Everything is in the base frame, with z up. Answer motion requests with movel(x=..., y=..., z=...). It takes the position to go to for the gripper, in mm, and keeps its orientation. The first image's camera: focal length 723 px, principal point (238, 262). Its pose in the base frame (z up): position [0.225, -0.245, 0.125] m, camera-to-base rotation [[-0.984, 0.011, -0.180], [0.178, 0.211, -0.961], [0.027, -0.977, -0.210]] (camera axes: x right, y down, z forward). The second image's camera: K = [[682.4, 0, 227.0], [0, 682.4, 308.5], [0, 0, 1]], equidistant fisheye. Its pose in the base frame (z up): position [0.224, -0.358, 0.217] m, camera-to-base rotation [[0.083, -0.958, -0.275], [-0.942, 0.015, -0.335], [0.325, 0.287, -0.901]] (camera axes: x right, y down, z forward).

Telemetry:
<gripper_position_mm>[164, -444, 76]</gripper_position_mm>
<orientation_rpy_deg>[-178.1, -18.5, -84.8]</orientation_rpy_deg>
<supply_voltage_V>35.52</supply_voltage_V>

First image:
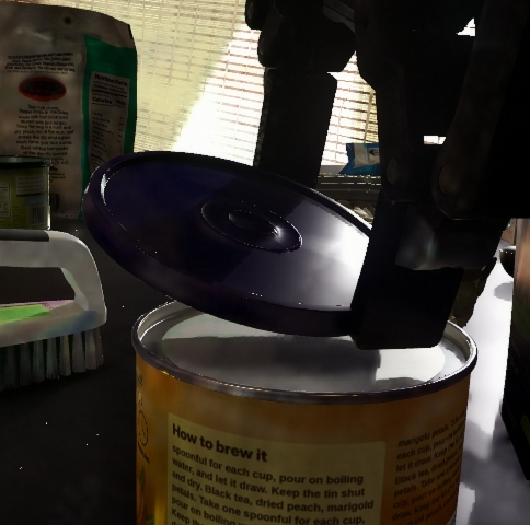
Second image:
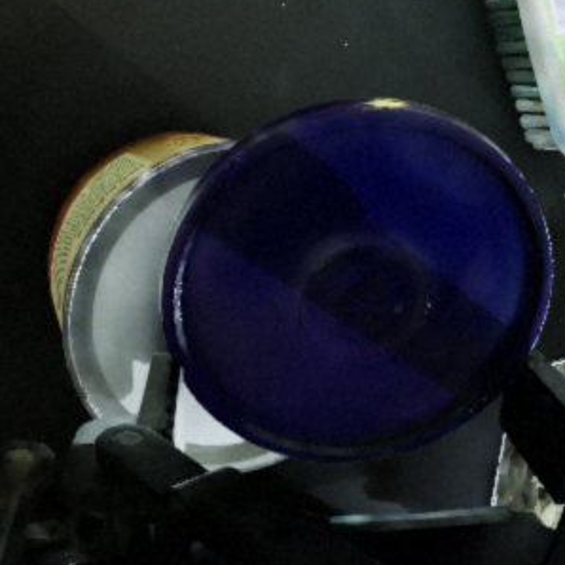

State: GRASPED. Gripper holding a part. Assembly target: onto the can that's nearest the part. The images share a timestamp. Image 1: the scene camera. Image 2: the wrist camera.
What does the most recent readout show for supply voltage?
35.52 V
